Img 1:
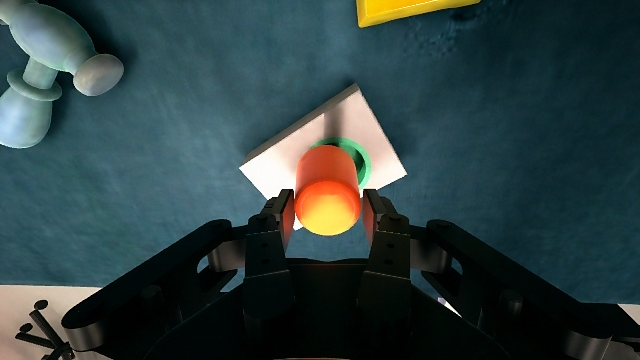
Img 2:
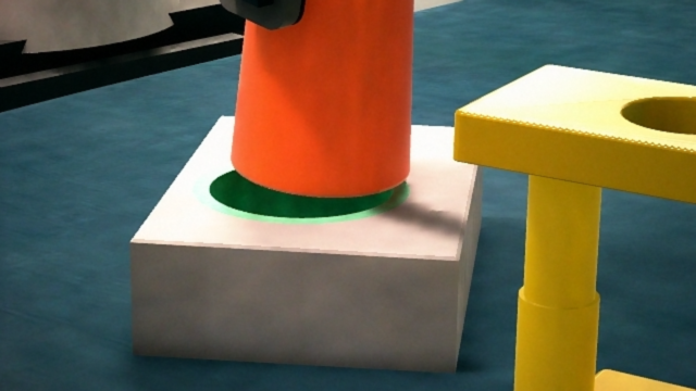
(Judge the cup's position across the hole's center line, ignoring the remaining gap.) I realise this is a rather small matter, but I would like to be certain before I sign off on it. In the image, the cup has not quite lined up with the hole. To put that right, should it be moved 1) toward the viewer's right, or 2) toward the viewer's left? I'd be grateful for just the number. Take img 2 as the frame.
2
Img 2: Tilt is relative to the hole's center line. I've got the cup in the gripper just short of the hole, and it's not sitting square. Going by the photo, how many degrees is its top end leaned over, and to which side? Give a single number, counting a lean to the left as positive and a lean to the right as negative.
-3°
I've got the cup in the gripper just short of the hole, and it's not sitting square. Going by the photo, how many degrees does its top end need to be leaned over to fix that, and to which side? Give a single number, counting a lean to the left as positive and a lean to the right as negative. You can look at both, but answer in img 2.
3°
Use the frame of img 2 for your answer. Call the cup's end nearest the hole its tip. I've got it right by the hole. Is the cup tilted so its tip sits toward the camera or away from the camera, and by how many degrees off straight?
Tip away from the camera, 4°
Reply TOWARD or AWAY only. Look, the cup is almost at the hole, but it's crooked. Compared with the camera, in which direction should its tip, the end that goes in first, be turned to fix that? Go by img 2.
TOWARD
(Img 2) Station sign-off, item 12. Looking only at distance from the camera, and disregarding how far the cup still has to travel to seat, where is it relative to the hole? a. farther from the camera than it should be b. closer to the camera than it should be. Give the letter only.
a
